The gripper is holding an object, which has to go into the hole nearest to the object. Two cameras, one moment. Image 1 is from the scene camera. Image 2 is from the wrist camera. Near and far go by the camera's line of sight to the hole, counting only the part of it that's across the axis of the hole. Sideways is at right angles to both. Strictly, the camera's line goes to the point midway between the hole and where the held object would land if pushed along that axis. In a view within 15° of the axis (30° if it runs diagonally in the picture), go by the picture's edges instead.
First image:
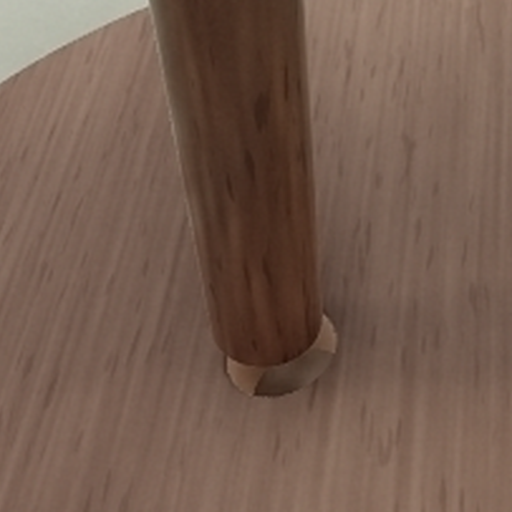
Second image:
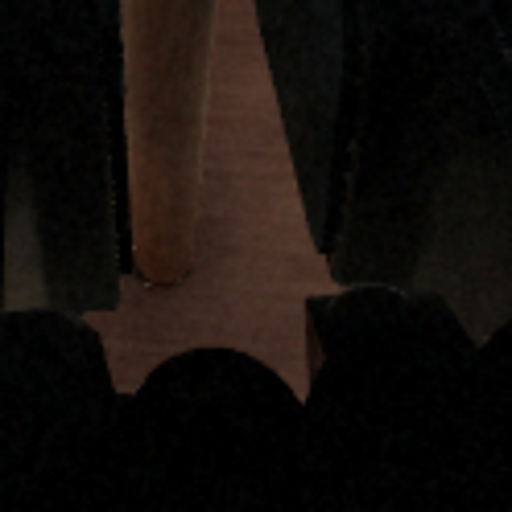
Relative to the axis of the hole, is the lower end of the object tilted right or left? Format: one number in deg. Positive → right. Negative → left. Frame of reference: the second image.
-1.1
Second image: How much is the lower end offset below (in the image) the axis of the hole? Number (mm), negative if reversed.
-0.2
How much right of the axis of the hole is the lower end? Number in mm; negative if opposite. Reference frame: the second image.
0.7
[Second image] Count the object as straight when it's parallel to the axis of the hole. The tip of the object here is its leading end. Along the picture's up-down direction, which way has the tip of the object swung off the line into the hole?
Downward
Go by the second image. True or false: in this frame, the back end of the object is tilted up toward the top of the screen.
True
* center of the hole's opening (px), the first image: (279, 345)
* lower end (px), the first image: (266, 323)
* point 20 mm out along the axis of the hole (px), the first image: (220, 231)
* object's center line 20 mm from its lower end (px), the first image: (251, 202)
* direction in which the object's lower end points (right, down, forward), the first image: [-0.04, 0.64, 0.77]
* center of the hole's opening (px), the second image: (160, 253)
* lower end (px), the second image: (163, 251)
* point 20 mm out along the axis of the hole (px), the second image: (159, 250)
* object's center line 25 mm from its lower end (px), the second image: (164, 212)
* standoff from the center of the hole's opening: 5.2 mm
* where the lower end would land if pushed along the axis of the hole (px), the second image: (163, 252)
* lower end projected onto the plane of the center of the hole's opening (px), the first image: (280, 350)
